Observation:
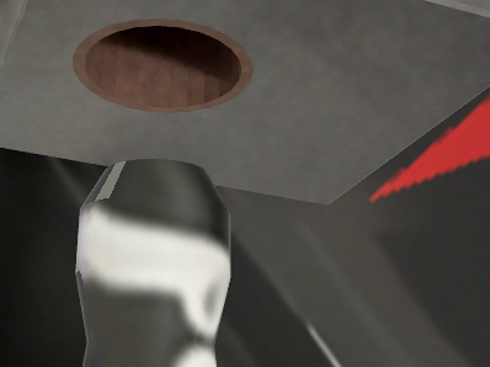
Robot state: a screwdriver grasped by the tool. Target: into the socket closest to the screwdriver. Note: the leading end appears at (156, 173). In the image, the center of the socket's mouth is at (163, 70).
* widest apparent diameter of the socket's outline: 158 px
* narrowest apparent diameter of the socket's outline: 82 px
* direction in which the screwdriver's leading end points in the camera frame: [0.01, -0.93, 0.37]
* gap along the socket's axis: 15.1 mm
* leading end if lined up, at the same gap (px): (157, 166)
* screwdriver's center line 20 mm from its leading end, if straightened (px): (148, 321)
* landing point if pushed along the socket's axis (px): (162, 78)
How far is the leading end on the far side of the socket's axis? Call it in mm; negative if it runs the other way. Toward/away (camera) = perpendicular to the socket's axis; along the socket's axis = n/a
2.2
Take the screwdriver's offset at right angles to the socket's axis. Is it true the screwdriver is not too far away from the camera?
No
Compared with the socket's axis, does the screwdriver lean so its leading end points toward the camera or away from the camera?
toward
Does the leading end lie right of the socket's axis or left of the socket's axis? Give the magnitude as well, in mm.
left, 0.1 mm
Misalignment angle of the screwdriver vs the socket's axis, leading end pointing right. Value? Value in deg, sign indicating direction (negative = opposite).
-1
